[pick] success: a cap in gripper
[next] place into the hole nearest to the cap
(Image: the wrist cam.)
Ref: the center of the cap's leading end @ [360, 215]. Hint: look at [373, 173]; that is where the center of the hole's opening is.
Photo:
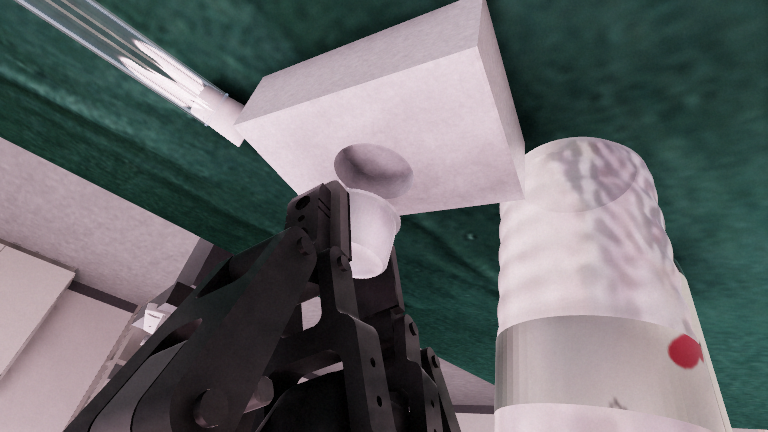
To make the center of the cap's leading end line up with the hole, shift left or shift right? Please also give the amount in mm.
Right, 0.2 mm

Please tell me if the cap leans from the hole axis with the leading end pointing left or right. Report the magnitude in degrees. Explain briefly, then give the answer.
Leading end at [360, 215]
10 mm back along its center line: [354, 234]
If it were straight, that would be at [354, 235]
The difference has a component of 0.4 px left
At about 2.46 px/mm, that's 0.4 / 2.46 = 0.2 mm
Its rear end leans asin(0.2 / 10) = 1° that way, so its leading end points right
So: Right, 1 deg

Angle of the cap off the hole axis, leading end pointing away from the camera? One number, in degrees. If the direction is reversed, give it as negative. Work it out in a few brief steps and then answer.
If it were straight, the cap would be seen about 57° from end-on
It's seen about 56° from end-on
Its rear end leans 57 - 56 = 1° toward the camera, so its leading end points away from the camera
So: 1

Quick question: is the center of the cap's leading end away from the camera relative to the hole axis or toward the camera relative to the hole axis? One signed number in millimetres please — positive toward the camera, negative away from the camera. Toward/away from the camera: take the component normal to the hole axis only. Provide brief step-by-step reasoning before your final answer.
Leading end at [360, 215], hole at [373, 173]
Gap along the axis ≈ 19.3 mm
Pushed straight in, it lands at [370, 181]
Its miss has a component of 8.2 px away from the camera
Scale that way ≈ 1.43 px/mm
Offset = 8.2 / 1.43 = 5.7 mm
So: -5.7
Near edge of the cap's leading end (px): [367, 191]
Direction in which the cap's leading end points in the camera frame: [0.21, -0.79, 0.58]
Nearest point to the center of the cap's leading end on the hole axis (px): [363, 208]
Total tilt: 1 deg
